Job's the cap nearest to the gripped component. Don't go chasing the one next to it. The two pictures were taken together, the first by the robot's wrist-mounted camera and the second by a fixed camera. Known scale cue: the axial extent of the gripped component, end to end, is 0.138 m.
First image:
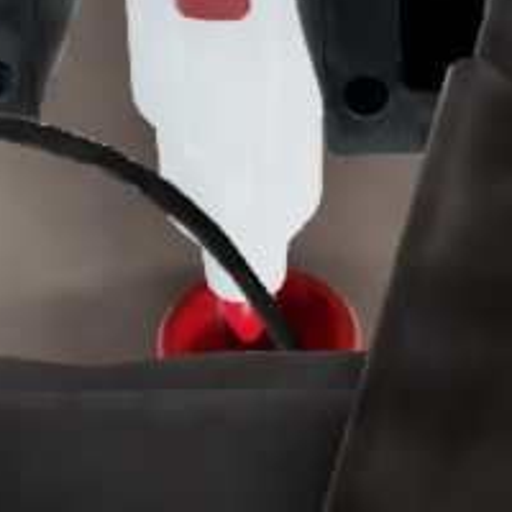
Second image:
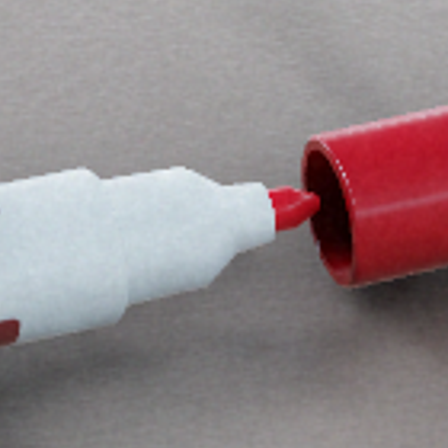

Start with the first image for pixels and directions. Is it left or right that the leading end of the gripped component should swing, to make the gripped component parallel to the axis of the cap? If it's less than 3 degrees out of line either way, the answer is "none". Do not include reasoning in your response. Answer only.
none
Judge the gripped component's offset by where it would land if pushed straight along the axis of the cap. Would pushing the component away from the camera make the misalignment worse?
No
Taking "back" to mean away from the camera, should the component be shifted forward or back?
back
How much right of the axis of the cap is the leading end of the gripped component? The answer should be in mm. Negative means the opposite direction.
-0.8
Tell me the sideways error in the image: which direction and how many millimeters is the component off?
Left, 0.8 mm
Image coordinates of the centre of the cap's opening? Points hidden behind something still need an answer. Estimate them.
(258, 332)
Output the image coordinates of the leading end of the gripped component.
(249, 334)
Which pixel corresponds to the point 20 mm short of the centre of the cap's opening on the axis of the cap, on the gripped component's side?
(251, 123)
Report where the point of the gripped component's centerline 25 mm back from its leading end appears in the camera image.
(236, 74)
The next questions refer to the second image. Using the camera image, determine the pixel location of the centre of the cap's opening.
(328, 212)
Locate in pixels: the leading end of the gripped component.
(317, 202)
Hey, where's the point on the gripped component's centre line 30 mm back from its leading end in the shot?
(47, 256)
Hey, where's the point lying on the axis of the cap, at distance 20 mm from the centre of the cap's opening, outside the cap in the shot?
(150, 253)
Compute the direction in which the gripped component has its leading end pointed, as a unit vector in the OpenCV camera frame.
[0.90, -0.20, 0.38]
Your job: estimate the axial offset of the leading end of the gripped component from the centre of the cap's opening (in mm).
1.4 mm
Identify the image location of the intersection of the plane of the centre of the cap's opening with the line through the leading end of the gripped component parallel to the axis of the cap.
(329, 199)
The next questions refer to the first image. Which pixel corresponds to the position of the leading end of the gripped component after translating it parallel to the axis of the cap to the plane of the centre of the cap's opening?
(249, 348)
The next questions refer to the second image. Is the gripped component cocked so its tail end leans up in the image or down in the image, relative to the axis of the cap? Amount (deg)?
Up, 1 degree
